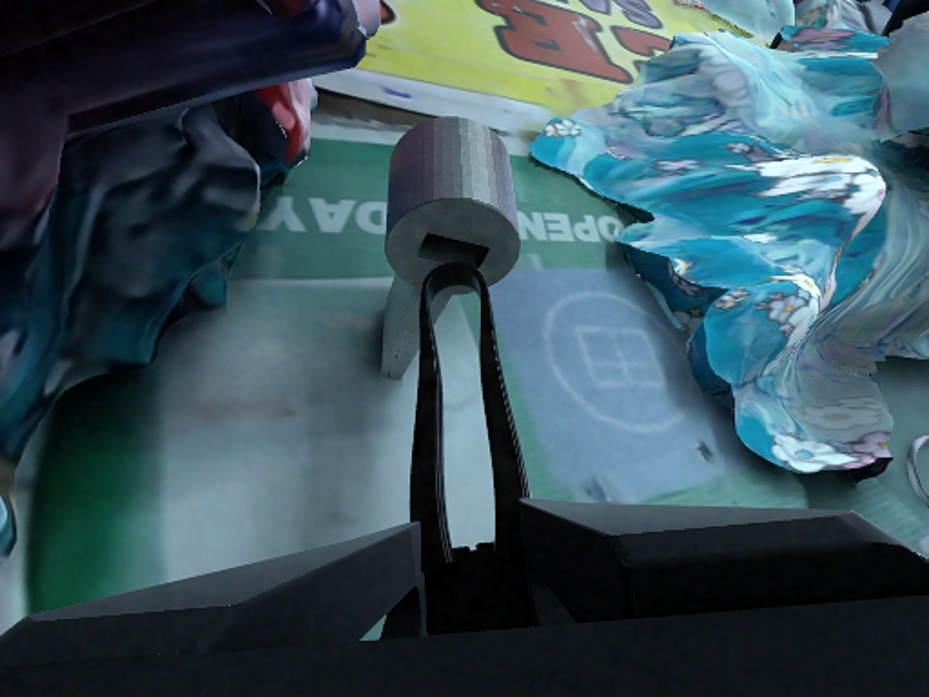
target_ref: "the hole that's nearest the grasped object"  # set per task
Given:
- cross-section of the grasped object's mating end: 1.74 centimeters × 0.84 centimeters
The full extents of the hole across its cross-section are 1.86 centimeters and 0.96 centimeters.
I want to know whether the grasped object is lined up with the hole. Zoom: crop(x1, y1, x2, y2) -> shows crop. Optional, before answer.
crop(290, 160, 620, 490)
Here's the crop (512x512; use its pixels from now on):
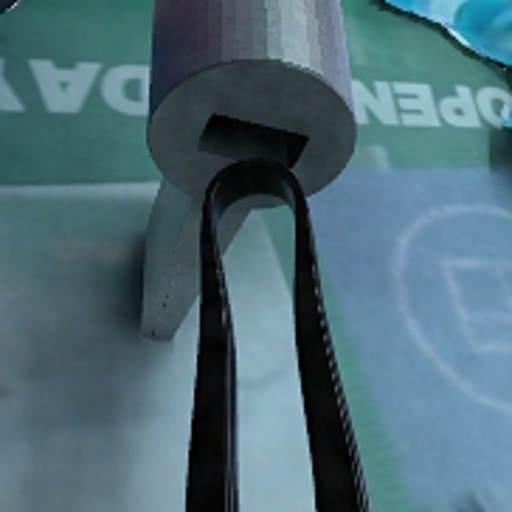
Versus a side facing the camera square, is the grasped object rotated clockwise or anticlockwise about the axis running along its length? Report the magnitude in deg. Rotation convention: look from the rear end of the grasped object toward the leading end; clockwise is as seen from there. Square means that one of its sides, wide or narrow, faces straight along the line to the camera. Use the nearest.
anticlockwise, 2.8°
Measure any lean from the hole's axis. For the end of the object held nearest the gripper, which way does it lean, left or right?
right
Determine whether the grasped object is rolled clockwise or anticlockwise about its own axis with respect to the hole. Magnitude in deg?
anticlockwise, 24.9°
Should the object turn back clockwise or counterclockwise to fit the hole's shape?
clockwise
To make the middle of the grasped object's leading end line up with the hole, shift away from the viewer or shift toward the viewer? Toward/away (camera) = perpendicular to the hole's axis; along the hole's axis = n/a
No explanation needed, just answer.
away
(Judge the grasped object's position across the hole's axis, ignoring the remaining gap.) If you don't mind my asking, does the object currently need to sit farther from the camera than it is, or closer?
farther
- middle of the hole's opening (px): (252, 143)
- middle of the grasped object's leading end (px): (252, 173)
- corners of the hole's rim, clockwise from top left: (210, 112), (310, 136), (291, 171), (195, 150)
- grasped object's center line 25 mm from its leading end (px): (262, 299)
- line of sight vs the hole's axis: 45.8°
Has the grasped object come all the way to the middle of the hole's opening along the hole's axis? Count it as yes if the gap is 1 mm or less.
no
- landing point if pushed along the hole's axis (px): (250, 127)
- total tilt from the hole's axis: 3.0°
